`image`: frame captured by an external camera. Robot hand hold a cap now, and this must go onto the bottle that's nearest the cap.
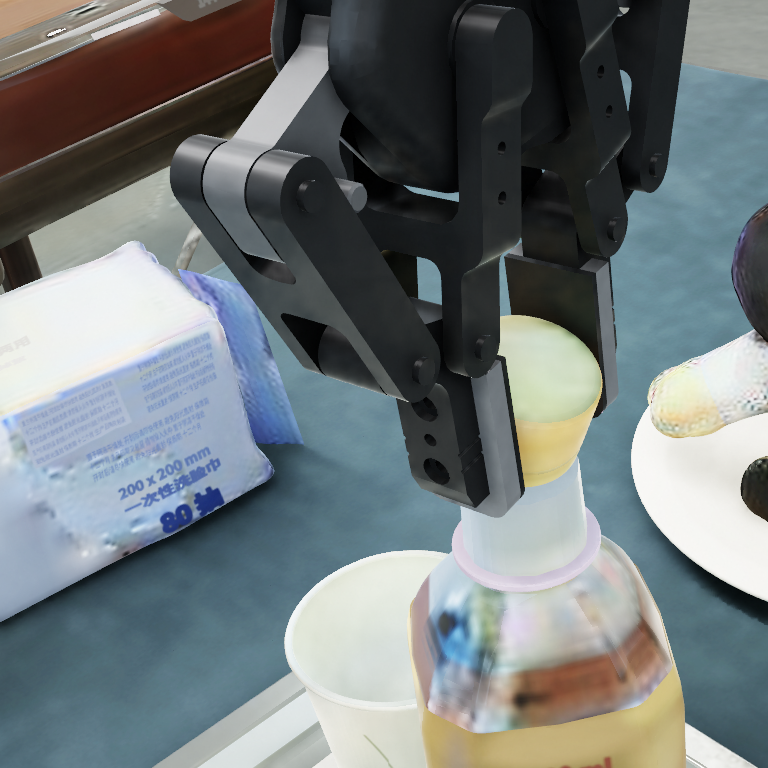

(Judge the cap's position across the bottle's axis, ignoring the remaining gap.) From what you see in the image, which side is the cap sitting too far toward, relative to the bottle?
The left
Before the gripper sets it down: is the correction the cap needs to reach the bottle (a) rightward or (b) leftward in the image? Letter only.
a
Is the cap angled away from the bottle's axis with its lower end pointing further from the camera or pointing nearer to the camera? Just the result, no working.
Further
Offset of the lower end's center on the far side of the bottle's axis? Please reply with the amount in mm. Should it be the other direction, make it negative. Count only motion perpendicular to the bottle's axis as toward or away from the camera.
1.7
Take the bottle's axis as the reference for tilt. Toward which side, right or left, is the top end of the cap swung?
right
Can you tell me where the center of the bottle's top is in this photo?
x=518, y=468
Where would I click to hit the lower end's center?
x=507, y=430
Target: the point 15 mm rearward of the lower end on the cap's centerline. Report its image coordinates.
x=522, y=384
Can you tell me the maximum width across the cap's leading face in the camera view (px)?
147
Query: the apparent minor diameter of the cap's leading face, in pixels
107
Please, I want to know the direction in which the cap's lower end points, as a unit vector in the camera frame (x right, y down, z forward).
[-0.15, 0.67, 0.73]
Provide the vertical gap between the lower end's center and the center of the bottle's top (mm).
9.4
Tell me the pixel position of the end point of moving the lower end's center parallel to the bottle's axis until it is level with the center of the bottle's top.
x=511, y=464
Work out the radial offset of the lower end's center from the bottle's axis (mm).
2.1
